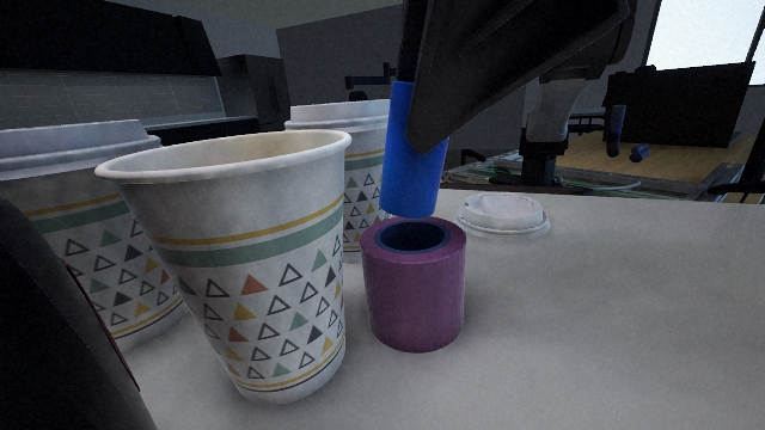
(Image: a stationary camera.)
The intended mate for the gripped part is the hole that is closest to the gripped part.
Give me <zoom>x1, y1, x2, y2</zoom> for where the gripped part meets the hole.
<zoom>290, 130, 460, 300</zoom>
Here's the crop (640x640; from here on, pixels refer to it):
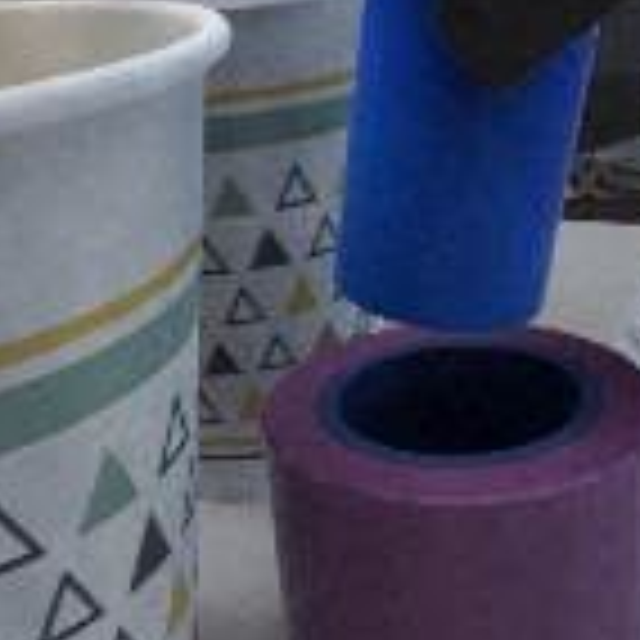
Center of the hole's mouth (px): (458, 395)
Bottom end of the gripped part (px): (437, 288)
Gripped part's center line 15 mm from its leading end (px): (453, 187)
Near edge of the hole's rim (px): (461, 456)
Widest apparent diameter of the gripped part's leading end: 213 px
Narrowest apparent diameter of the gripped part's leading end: 80 px
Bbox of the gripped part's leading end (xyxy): [332, 249, 542, 335]
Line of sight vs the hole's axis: 64°
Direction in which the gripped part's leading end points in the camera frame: [-0.11, 0.90, 0.41]
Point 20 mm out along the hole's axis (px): (453, 267)
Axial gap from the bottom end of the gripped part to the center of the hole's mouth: 17.2 mm
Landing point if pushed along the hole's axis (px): (442, 398)
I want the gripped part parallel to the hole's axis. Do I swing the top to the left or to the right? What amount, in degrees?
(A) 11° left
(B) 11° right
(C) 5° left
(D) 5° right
A
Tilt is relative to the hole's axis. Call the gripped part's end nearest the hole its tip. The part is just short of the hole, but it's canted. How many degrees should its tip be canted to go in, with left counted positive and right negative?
-11°
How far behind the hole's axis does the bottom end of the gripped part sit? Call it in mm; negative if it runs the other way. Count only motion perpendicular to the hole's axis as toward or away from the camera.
-0.8
